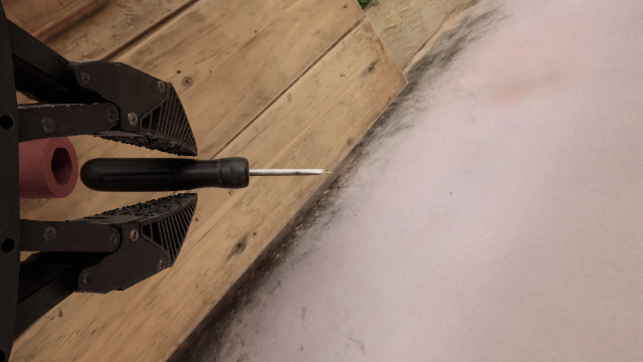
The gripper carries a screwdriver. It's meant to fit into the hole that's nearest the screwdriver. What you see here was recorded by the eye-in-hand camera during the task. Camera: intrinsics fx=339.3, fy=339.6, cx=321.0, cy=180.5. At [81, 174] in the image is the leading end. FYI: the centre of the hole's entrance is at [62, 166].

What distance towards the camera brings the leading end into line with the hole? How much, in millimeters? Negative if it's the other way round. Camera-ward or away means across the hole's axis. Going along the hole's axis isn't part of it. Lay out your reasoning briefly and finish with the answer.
Leading end at [81, 174], hole at [62, 166]
Gap along the axis ≈ 13.5 mm
Pushed straight in, it lands at [54, 174]
Its miss has a component of 8.6 px closer to the camera
Scale that way ≈ 1.03 px/mm
Offset = 8.6 / 1.03 = 8.3 mm
So: -8.3
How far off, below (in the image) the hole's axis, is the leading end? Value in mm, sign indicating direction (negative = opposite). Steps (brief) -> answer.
Leading end at [81, 174], hole at [62, 166]
Gap along the axis ≈ 13.5 mm
Pushed straight in, it lands at [54, 174]
Its miss has a component of 8.5 px down in the image
Scale that way ≈ 1.8 px/mm
Offset = 8.5 / 1.8 = 4.7 mm
So: 4.7
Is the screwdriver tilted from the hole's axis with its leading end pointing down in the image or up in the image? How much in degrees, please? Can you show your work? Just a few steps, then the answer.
Leading end at [81, 174]
50 mm back along its center line: [178, 173]
If it were straight, that would be at [178, 172]
The difference has a component of 0.9 px down in the image
At about 1.73 px/mm, that's 0.9 / 1.73 = 0.5 mm
Its back end leans asin(0.5 / 50) = 1° that way, so its leading end points up in the image
So: 1° up
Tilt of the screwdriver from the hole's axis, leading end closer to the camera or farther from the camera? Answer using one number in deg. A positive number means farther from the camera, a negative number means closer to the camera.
-1
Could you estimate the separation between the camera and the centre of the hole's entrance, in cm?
24.2 cm
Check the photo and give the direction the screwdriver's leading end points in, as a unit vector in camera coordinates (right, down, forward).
[-0.98, 0.01, -0.20]
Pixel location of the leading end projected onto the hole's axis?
[88, 165]
